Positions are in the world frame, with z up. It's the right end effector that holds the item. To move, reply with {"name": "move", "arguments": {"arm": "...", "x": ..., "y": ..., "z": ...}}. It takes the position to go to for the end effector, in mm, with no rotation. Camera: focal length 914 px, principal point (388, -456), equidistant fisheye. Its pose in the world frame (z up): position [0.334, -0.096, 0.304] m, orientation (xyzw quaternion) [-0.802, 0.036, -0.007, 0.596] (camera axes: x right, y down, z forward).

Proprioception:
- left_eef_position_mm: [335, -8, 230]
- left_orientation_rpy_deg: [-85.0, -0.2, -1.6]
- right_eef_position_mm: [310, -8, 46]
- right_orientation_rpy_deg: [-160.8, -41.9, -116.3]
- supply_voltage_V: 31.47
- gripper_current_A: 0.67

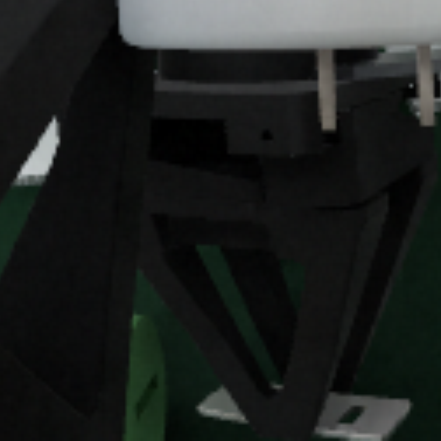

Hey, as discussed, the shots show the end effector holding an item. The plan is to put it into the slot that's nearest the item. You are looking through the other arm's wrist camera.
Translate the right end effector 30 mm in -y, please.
{"name": "move", "arguments": {"arm": "right", "x": 310, "y": -38, "z": 46}}
